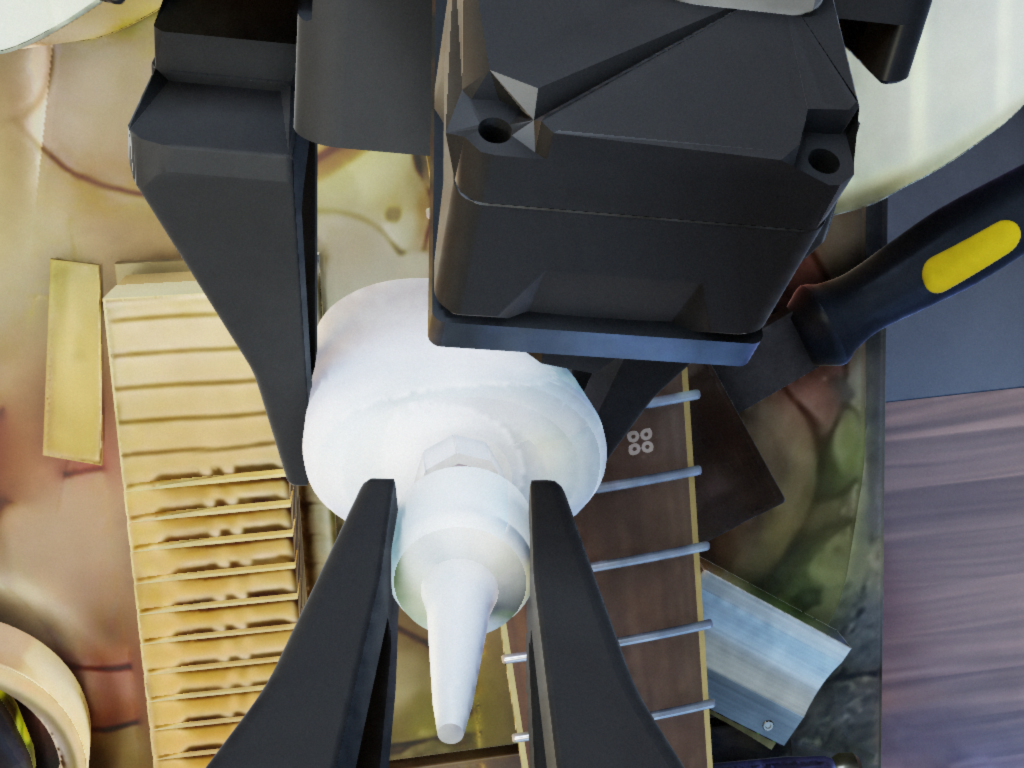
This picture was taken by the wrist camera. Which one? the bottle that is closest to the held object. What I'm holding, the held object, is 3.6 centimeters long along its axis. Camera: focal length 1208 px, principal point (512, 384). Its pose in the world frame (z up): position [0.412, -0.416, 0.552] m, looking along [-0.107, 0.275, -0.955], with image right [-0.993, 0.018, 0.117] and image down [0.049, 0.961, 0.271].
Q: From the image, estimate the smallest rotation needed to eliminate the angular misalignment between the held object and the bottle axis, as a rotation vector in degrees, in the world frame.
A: [9, -7, 0]

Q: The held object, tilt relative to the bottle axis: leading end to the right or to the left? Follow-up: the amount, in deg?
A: 8.1° right

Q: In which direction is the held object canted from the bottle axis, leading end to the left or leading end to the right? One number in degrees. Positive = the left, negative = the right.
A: -8.1

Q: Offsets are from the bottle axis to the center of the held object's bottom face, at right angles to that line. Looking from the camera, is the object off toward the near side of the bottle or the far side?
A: Near side

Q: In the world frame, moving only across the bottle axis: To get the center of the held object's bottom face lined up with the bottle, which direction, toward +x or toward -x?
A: -x

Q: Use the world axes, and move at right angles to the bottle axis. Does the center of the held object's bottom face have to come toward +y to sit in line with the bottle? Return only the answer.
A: yes

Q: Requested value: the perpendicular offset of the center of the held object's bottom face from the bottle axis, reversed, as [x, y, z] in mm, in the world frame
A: [-1.3, 3.8, 0.0]

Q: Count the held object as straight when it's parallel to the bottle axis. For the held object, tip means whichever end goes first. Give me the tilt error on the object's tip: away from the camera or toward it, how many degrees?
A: Toward the camera, 8.0°

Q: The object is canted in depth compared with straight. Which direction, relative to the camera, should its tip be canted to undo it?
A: Away from the camera

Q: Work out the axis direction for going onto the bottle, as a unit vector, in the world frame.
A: [0.00, 0.00, -1.00]

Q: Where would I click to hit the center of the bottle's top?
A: (462, 496)

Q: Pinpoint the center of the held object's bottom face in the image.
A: (463, 527)

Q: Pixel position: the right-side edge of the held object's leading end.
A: (532, 517)

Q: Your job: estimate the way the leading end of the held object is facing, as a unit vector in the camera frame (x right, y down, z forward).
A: [0.00, -0.42, 0.91]

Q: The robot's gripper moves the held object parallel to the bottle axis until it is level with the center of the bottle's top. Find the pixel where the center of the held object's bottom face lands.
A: (452, 470)

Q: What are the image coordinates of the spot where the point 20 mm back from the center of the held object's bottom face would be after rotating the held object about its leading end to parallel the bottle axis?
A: (479, 603)

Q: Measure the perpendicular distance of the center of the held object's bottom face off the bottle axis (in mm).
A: 4.0
